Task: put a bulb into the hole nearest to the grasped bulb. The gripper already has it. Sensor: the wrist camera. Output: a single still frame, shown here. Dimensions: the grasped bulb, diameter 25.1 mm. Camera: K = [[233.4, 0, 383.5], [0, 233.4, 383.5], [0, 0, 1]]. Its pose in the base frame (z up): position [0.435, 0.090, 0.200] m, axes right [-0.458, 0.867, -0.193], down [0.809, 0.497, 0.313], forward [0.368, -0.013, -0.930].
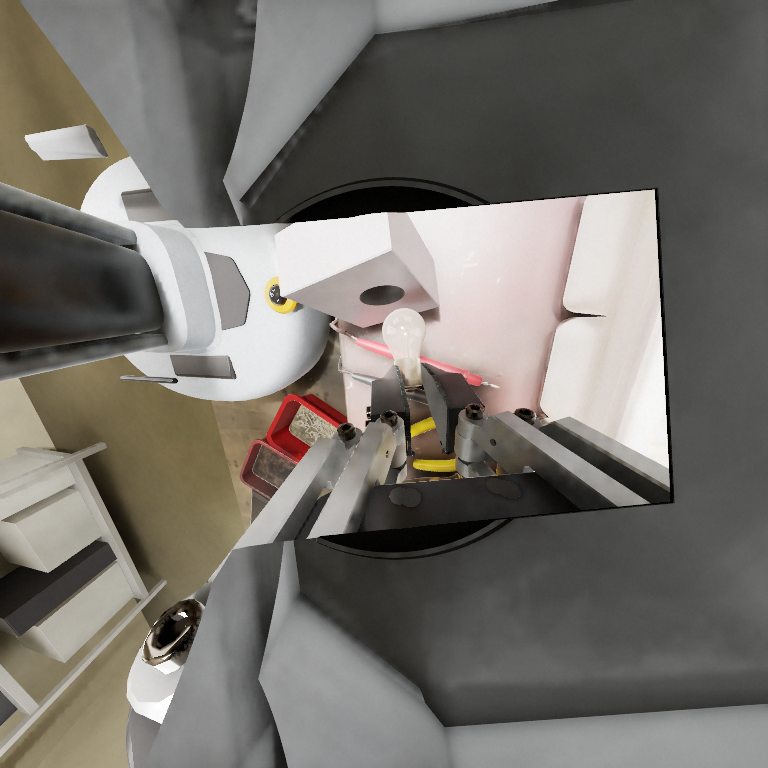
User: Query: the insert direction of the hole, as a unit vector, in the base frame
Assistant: [-0.73, -0.59, -0.34]

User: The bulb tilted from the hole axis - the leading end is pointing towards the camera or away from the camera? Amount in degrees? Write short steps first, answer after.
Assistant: If it were straight, the bulb would be seen about 70° from end-on
It's seen about 70° from end-on
Its tail end leans 70 - 70 = 0°
So: 0°

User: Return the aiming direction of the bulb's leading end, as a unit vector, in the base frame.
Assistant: [-0.74, -0.58, -0.33]

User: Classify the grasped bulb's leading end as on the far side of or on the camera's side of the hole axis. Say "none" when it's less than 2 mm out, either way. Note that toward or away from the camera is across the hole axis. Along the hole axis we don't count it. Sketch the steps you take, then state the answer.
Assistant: Leading end at (401, 309), hole at (382, 296)
Gap along the axis ≈ 7.6 mm
Pushed straight in, it lands at (400, 297)
Its miss has a component of 3.3 px away from the camera
Scale that way ≈ 0.73 px/mm
Offset = 3.3 / 0.73 = 4.5 mm
So: Far side

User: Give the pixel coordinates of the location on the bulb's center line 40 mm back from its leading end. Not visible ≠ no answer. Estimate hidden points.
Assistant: (408, 378)

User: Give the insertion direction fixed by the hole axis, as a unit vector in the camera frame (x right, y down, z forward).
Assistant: [-0.12, -0.99, 0.05]

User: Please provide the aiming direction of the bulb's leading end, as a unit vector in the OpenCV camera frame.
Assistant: [-0.10, -0.99, 0.04]

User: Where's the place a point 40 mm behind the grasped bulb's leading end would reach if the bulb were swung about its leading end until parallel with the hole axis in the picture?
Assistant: (409, 378)

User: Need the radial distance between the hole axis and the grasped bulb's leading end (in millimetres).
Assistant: 11.1 mm
